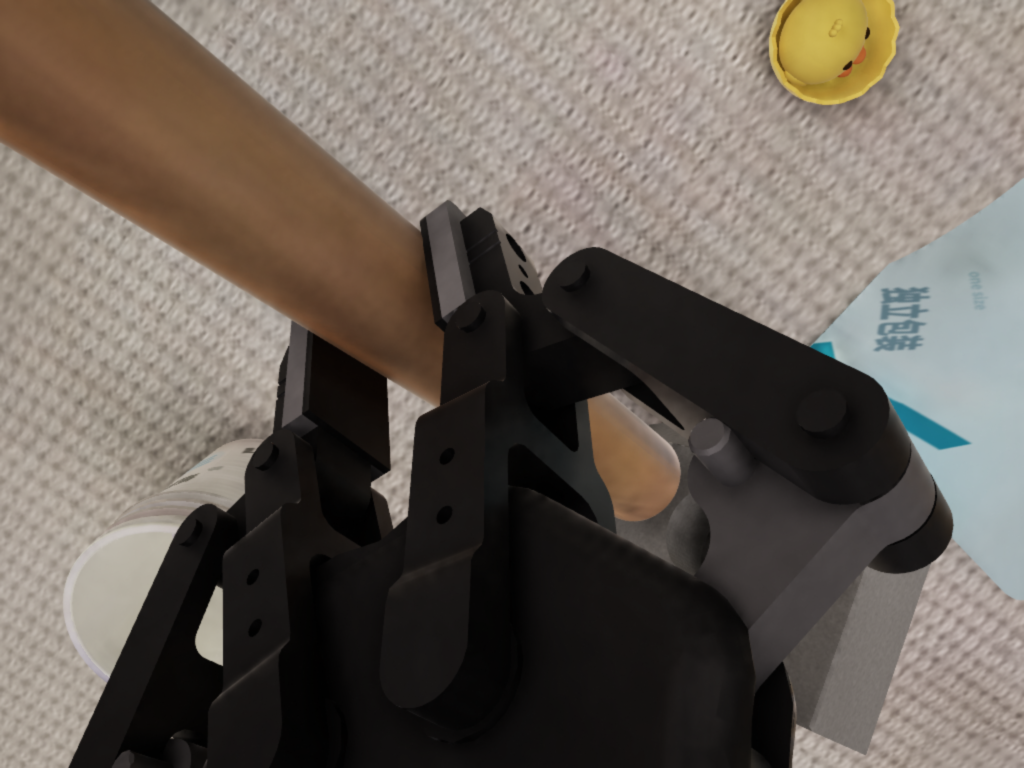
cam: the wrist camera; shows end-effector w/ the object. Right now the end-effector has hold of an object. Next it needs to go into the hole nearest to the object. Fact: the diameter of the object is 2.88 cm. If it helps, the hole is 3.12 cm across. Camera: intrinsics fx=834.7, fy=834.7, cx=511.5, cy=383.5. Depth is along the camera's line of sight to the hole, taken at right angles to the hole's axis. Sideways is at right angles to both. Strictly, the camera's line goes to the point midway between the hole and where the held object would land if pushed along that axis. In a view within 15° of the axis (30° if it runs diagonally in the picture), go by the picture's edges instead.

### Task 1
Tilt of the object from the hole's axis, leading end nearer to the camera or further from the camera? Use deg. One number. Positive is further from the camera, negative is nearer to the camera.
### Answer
10

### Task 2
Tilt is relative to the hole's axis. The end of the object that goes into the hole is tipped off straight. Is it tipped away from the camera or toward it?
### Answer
away

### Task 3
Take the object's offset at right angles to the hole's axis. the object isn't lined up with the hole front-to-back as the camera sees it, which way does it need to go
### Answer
forward, toward the camera
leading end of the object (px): (638, 477)
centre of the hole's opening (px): (709, 530)
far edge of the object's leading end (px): (606, 455)
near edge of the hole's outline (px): (746, 556)
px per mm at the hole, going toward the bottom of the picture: 3.2
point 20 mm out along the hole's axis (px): (677, 508)
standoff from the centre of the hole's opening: 21.0 mm
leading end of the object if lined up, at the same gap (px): (675, 507)
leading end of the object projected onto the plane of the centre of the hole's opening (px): (672, 501)
